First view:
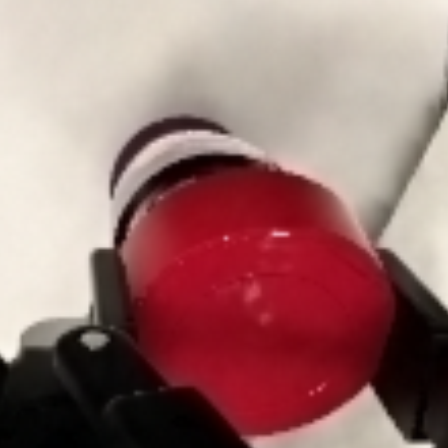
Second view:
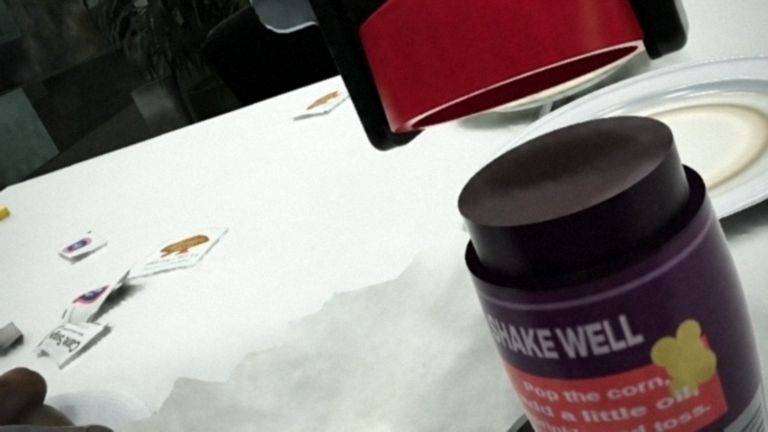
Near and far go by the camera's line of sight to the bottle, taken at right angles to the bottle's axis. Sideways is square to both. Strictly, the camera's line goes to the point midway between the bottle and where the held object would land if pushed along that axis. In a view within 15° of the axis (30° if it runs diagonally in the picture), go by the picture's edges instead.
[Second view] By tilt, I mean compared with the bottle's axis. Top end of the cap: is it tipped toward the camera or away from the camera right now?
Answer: away

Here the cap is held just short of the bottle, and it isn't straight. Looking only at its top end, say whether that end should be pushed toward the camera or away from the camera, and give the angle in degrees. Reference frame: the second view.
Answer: Toward the camera, 21°

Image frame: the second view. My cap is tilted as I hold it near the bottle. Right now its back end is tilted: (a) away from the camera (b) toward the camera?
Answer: a

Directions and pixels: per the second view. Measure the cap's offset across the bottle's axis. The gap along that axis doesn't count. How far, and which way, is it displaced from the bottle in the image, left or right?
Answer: 2 mm left

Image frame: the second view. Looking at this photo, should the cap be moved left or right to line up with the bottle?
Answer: It should be moved right.

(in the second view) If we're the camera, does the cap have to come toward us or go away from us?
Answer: away from us

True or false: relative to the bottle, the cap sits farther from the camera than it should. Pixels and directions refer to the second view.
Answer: False
